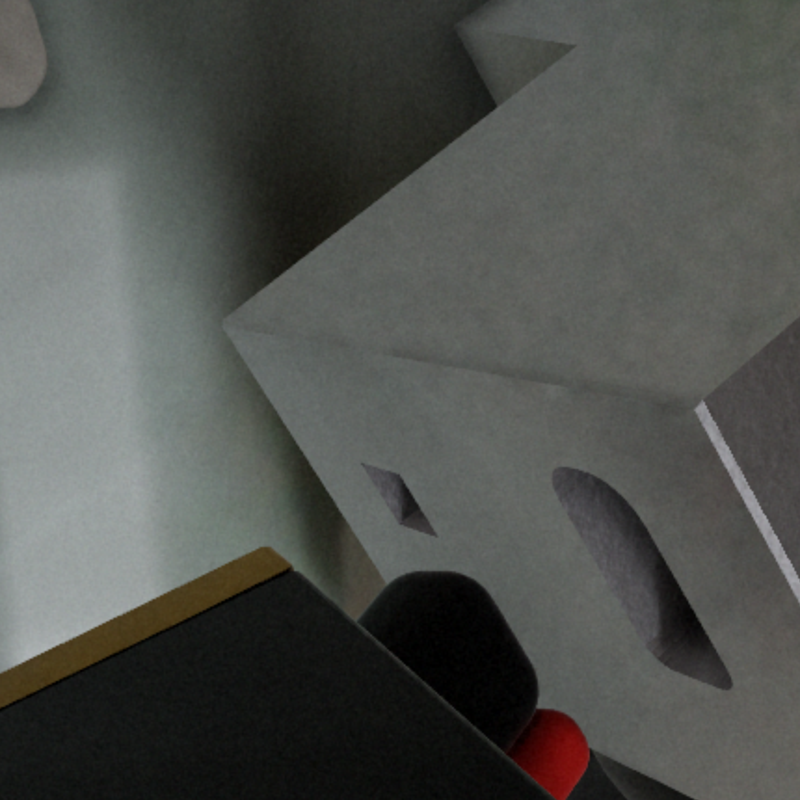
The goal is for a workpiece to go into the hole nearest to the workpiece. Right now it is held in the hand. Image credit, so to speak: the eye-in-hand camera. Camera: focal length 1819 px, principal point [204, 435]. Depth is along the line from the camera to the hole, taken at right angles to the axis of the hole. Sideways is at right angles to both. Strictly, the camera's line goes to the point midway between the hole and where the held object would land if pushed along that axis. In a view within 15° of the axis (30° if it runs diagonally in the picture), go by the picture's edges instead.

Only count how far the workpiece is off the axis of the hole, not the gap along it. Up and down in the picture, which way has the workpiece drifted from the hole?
Up

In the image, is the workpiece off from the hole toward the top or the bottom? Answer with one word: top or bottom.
top

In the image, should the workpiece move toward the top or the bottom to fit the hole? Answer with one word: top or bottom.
bottom

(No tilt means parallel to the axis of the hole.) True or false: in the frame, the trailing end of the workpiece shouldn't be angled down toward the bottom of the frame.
True

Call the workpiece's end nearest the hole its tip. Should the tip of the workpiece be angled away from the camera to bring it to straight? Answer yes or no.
no

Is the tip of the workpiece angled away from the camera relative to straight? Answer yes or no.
yes

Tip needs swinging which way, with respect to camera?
Toward the camera.
